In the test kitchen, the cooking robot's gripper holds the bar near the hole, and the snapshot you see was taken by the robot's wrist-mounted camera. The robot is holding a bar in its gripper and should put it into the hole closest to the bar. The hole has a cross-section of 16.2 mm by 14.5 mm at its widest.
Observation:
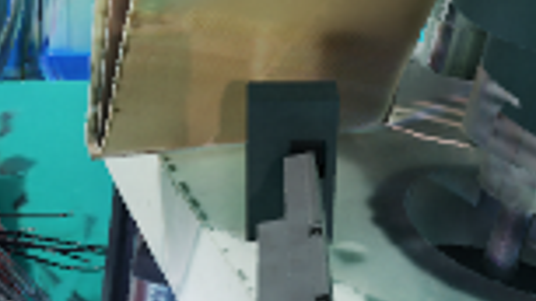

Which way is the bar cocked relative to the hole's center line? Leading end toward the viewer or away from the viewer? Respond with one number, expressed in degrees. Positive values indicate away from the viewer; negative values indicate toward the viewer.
-1

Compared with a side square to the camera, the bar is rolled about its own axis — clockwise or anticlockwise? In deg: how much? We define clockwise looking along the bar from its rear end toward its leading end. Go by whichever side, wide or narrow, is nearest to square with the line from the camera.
Can't tell exactly from this view: probably between 1° clockwise and 28° anticlockwise. A closer look or another angle would help.

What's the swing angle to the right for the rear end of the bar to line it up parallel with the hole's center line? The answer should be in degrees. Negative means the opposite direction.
+1

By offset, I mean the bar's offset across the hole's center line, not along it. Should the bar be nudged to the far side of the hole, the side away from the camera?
Yes

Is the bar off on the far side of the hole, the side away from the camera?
No

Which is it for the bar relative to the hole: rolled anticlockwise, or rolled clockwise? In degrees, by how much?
Hard to tell from this view: probably between 7° clockwise and 21° anticlockwise. I'd look again from closer, or from another side.

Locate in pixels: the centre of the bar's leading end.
(301, 169)

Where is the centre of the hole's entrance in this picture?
(307, 159)

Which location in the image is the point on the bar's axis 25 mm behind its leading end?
(304, 203)

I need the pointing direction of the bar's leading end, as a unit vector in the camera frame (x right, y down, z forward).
[0.01, -0.42, 0.91]

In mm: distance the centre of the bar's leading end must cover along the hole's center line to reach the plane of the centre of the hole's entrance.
Hard to tell at this size: roughly 0 to 27 mm. A closer look would settle it.

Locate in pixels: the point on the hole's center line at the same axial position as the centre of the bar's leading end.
(309, 174)
